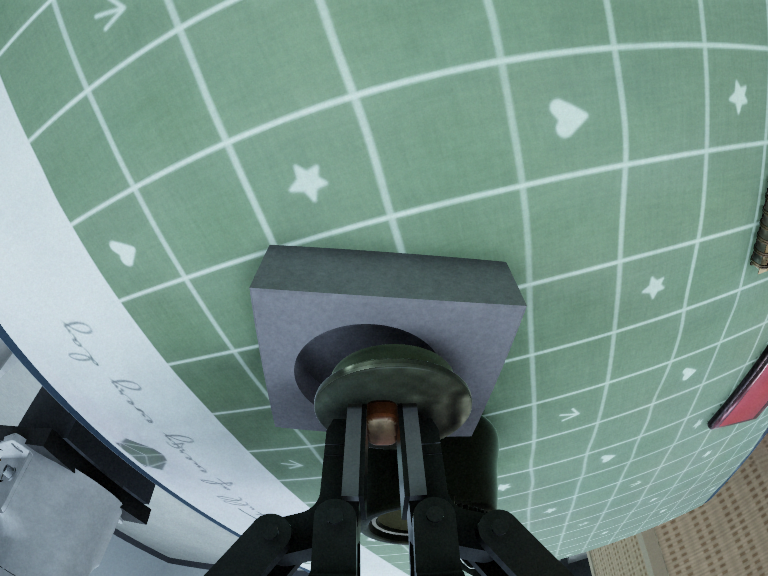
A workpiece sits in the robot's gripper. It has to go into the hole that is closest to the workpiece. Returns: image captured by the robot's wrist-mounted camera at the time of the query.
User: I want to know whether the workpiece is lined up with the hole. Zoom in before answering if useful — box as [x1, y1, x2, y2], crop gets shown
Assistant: [230, 200, 540, 510]
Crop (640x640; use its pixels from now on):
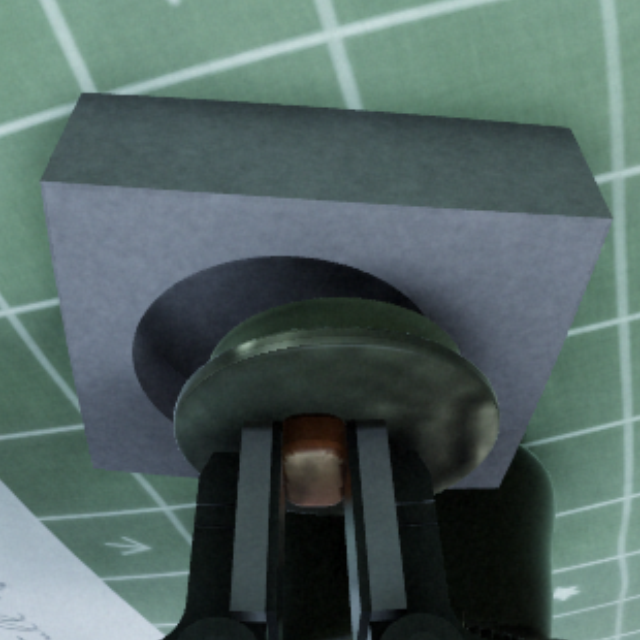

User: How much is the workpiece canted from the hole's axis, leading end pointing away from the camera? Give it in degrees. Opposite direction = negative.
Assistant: -3.8

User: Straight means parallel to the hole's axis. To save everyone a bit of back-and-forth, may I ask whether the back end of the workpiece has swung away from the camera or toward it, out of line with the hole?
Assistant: Away

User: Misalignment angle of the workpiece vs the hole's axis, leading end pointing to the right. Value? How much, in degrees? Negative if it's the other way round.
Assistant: 0.1

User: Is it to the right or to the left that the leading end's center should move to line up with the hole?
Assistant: Left

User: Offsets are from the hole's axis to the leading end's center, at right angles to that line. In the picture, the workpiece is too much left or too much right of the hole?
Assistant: Too much right
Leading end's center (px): (335, 381)
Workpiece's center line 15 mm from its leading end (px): (337, 447)
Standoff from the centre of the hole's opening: 3 mm
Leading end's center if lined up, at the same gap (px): (285, 385)
